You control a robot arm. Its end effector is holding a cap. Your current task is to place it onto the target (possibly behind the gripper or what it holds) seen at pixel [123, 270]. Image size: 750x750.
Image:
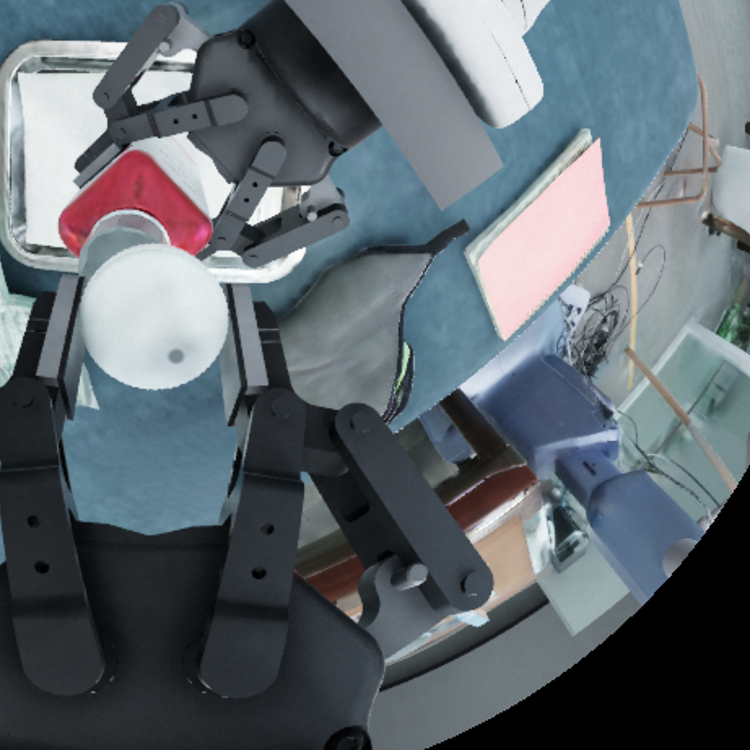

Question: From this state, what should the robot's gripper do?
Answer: Tilt the cap's tail end 19 degrees away from the viewer, pivoting on its leading end. Shift the cap 12 mm to the left and 4 mm away from the viewer. Then push it straight on.
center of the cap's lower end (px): (154, 309)
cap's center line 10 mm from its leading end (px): (153, 316)
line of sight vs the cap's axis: 11 degrees
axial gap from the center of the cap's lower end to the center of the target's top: 32 mm
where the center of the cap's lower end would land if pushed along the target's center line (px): (157, 266)
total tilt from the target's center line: 19 degrees
